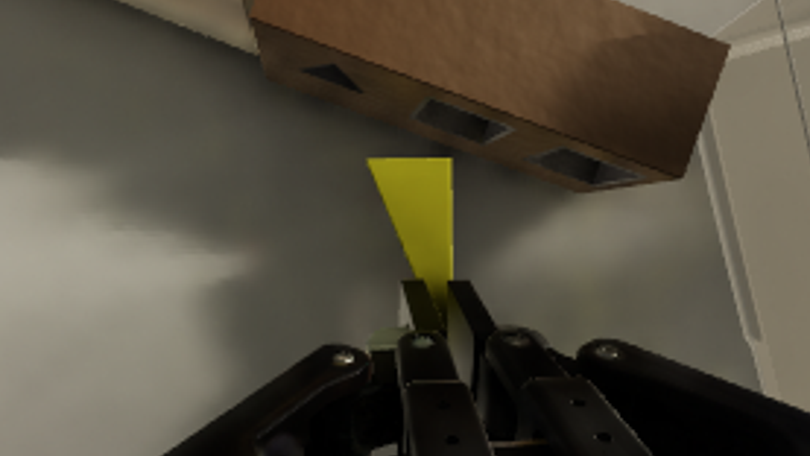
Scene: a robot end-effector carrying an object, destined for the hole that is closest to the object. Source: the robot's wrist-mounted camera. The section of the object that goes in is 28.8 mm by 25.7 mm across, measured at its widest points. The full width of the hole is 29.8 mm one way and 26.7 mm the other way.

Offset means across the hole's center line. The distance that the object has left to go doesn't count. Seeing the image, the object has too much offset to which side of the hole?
The left

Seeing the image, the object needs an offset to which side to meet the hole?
The right

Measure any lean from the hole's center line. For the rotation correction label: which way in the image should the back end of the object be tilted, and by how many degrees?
Left, 19°
